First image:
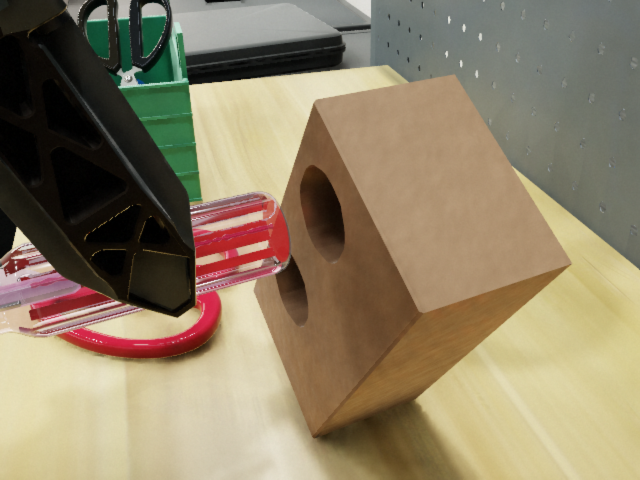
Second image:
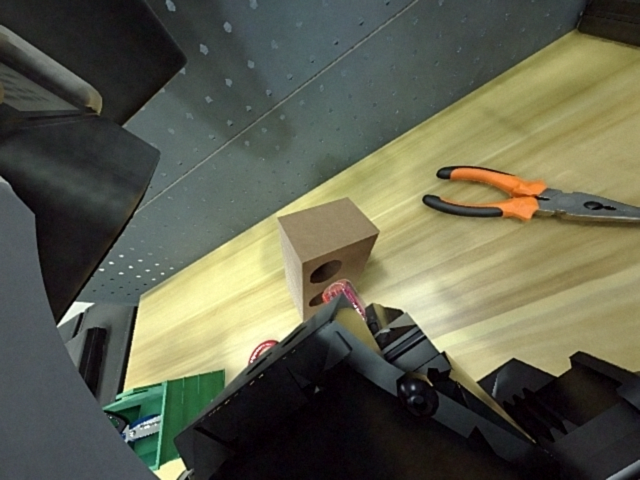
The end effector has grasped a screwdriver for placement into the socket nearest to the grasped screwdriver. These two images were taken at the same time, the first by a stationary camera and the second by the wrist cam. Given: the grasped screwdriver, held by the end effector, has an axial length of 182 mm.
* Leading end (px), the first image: (278, 229)
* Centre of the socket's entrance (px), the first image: (321, 214)
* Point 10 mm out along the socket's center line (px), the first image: (287, 223)
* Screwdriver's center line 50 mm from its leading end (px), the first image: (83, 278)
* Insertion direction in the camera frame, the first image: [0.90, -0.24, 0.37]
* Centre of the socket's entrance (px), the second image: (326, 272)
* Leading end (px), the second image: (334, 287)
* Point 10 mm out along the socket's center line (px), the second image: (333, 283)
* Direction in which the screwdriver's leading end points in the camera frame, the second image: [-0.47, -0.69, 0.56]
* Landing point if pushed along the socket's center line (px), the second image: (326, 273)
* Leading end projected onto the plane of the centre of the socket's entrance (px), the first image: (320, 218)
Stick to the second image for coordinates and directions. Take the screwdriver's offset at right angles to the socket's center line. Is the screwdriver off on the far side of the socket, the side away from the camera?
Yes
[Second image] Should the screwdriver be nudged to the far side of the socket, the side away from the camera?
No
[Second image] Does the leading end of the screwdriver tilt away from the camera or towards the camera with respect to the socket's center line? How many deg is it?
0°
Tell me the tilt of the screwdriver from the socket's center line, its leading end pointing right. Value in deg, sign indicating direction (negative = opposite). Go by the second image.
0
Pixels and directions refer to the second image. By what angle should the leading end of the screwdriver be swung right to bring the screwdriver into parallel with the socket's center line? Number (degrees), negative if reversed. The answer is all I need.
0
